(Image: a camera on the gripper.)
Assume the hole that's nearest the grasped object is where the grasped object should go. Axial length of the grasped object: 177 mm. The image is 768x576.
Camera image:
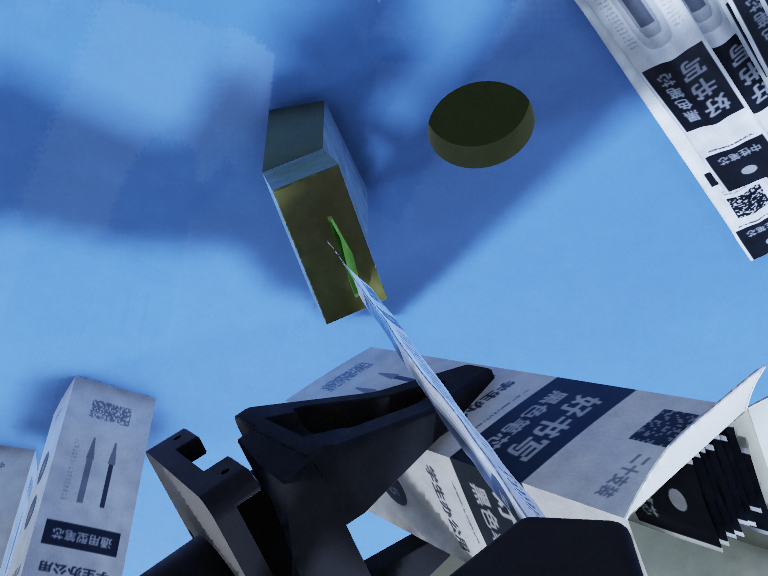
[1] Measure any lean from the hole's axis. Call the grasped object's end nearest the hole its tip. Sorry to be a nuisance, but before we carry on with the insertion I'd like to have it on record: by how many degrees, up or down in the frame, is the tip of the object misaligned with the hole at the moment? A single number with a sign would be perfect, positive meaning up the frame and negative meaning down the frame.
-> -3.0°
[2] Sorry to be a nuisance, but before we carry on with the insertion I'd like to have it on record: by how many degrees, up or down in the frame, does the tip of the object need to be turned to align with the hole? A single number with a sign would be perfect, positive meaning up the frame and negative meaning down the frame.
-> +3.0°
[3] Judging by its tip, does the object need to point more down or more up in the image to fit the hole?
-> up
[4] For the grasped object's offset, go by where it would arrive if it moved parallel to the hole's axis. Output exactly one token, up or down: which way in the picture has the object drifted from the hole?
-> down
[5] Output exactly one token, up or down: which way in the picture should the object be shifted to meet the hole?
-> up
